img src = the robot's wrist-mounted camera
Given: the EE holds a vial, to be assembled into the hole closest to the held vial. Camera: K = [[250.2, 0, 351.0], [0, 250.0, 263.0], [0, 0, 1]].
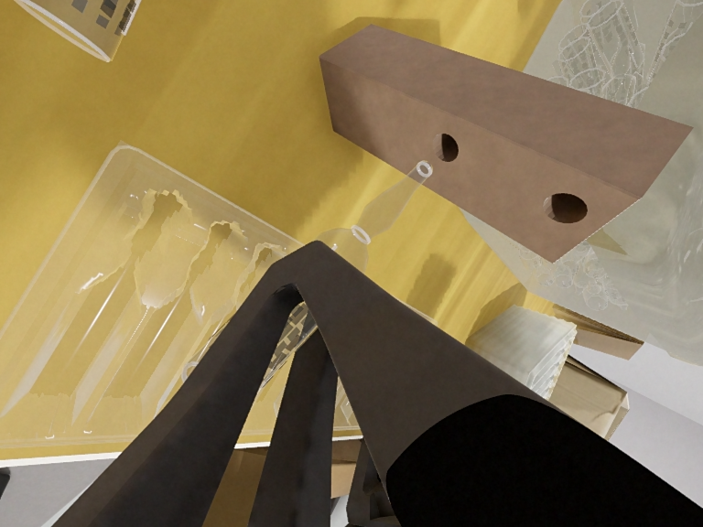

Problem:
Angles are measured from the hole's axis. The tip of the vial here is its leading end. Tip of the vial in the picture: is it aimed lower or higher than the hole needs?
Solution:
higher
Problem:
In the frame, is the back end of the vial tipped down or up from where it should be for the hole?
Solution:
down
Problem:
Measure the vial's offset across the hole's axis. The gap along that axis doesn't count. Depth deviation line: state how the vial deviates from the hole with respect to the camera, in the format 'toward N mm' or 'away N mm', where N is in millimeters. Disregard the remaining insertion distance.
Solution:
away 4 mm
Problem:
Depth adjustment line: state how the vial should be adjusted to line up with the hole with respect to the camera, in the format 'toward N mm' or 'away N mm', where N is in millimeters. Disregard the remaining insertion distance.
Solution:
toward 4 mm
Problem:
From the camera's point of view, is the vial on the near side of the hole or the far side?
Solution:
The far side.
